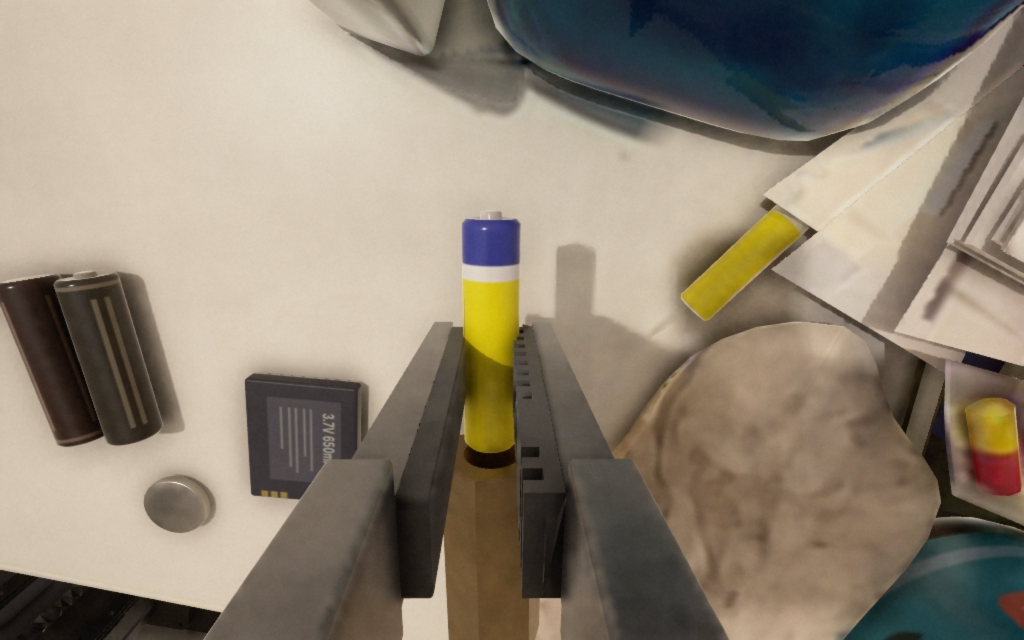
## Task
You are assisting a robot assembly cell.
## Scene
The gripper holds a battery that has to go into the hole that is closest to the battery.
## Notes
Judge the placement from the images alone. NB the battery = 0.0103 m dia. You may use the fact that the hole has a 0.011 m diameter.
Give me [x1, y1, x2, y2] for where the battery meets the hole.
[350, 210, 660, 520]
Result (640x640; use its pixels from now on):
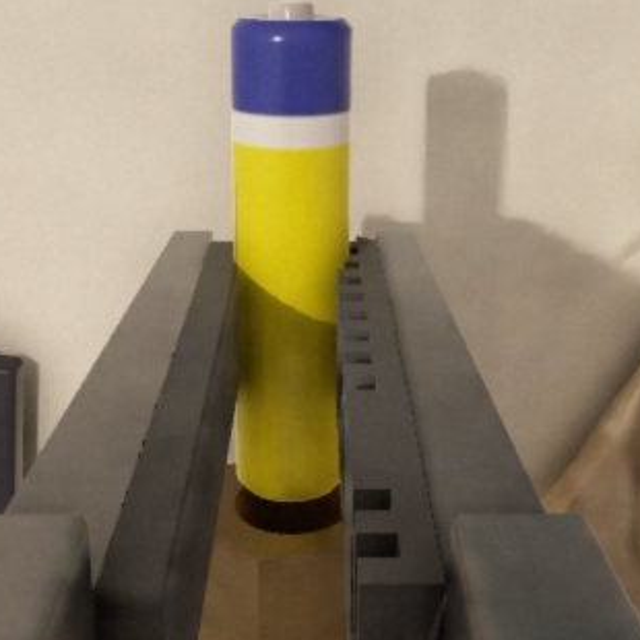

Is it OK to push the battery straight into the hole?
Not yet. Move the battery 0.20 cm toward the camera. Then push it straight in.

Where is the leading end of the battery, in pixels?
[291, 479]

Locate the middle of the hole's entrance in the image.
[293, 501]

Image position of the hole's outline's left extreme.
[234, 503]

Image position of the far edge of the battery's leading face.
[290, 454]

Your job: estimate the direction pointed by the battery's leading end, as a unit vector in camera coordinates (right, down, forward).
[-0.01, 0.97, 0.26]

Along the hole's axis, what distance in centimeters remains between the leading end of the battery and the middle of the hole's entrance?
0.12 cm

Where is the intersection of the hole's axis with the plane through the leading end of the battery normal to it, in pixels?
[293, 490]

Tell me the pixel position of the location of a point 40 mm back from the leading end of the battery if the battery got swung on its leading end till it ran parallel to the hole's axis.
[284, 53]

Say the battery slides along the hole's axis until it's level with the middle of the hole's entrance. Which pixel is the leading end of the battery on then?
[291, 490]
